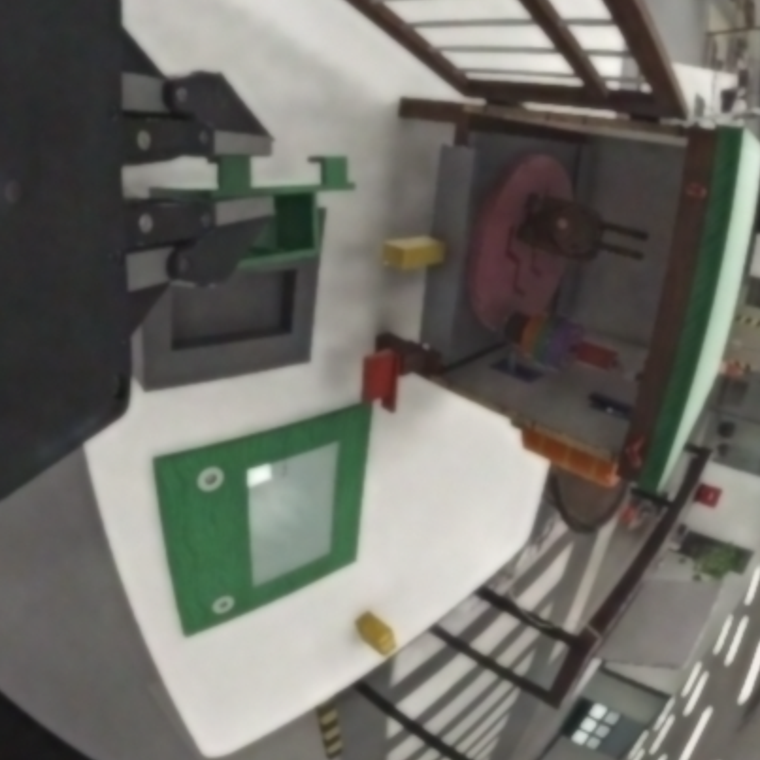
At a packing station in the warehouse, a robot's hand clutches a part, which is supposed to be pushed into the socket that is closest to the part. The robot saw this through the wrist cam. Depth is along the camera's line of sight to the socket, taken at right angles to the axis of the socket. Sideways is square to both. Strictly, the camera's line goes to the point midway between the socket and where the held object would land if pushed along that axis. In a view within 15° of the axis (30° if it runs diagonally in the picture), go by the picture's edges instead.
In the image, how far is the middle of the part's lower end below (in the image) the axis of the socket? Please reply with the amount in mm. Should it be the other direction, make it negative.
-29.2
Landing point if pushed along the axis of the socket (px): (203, 212)
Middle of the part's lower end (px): (217, 220)
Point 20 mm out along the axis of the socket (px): (257, 323)
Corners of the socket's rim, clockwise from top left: (172, 276), (297, 268), (291, 333), (171, 351)
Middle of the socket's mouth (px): (236, 308)

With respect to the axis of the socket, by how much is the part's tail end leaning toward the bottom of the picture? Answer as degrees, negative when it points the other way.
-9.5

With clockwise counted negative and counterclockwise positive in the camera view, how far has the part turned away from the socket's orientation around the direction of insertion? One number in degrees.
+4.5°
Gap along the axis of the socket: 15.1 mm

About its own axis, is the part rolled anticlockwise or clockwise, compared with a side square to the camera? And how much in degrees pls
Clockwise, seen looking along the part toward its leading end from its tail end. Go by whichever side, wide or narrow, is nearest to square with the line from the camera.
Anticlockwise, 10.6 degrees
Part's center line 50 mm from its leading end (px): (287, 228)

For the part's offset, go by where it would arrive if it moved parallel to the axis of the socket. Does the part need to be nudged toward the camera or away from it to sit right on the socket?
Away from it

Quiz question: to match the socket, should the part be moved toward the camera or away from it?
Away from it
